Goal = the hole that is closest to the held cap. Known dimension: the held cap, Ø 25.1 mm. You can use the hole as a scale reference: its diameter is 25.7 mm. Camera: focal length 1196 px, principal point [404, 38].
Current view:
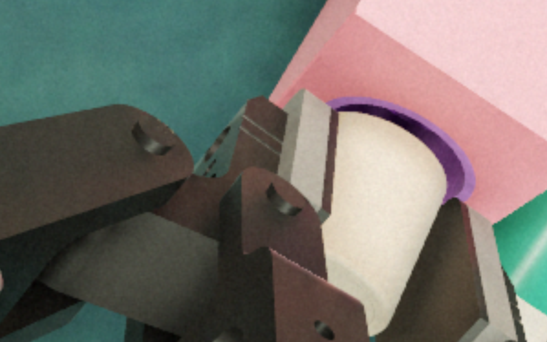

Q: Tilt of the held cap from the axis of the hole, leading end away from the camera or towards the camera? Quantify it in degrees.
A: 3° away
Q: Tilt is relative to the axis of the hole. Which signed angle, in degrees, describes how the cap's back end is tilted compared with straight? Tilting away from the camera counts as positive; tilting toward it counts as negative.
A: -3°
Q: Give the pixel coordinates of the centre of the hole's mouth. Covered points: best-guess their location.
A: [392, 155]
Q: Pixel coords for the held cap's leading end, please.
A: [375, 163]
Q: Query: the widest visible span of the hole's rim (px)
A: 154
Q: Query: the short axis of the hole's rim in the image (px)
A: 80
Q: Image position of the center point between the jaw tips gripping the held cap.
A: [356, 216]
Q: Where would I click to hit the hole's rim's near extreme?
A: [411, 118]
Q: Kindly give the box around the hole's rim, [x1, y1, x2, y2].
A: [322, 103, 465, 203]
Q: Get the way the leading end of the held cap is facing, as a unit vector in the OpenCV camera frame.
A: [0.36, -0.69, 0.63]
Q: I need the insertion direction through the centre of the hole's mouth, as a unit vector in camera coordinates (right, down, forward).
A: [0.38, -0.71, 0.59]
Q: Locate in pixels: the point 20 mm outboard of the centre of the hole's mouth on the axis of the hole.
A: [343, 253]
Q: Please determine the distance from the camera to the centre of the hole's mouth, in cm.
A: 20.1 cm
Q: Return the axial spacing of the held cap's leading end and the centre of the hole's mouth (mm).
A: 3
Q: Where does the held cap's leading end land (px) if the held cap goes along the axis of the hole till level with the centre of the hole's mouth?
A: [382, 149]
